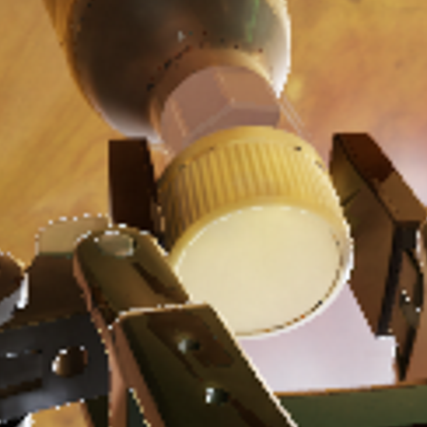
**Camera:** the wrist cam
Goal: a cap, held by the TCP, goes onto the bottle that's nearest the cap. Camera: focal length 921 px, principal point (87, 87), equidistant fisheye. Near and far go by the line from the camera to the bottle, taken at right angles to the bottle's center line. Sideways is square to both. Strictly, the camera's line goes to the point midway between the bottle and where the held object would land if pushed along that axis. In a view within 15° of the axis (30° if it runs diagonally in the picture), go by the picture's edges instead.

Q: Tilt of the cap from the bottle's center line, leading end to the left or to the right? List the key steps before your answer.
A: Leading end at (241, 203)
20 mm back along its center line: (259, 277)
If it were straight, that would be at (272, 270)
The difference has a component of 14.4 px to the left
At about 6.12 px/mm, that's 14.4 / 6.12 = 2.4 mm
Its rear end leans asin(2.4 / 20) = 7° that way, so its leading end points to the right
Answer: Right

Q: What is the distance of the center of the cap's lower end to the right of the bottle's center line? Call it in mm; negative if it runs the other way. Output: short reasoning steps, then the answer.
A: Leading end at (241, 203), bottle at (245, 164)
Gap along the axis ≈ 9.0 mm
Pushed straight on, it lands at (228, 176)
Its miss has a component of 20.4 px to the left
Scale that way ≈ 5.31 px/mm
Offset = 20.4 / 5.31 = 3.8 mm
Answer: -3.8

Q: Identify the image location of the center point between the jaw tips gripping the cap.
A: (235, 183)

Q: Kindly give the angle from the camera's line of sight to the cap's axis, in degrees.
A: 39°

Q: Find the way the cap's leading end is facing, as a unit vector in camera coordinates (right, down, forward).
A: [-0.02, -0.51, 0.86]

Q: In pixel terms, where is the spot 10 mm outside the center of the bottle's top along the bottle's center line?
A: (260, 193)

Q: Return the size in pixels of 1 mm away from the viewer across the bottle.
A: 4.3
